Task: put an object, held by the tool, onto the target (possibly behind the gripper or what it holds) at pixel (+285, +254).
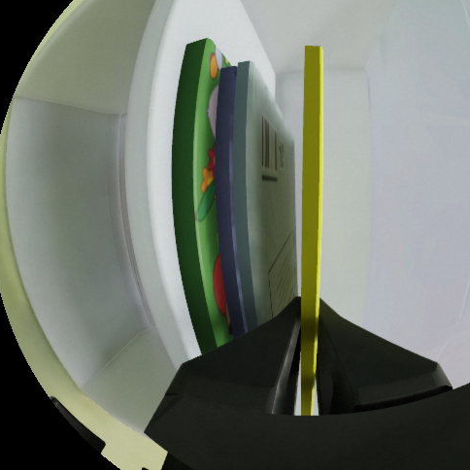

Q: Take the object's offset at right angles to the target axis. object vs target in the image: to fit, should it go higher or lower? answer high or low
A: high
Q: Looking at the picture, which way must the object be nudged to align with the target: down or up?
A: Up
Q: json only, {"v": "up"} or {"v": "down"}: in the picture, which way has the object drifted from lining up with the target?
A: {"v": "down"}
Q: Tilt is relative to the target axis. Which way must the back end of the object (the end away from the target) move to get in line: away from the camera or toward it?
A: Toward it
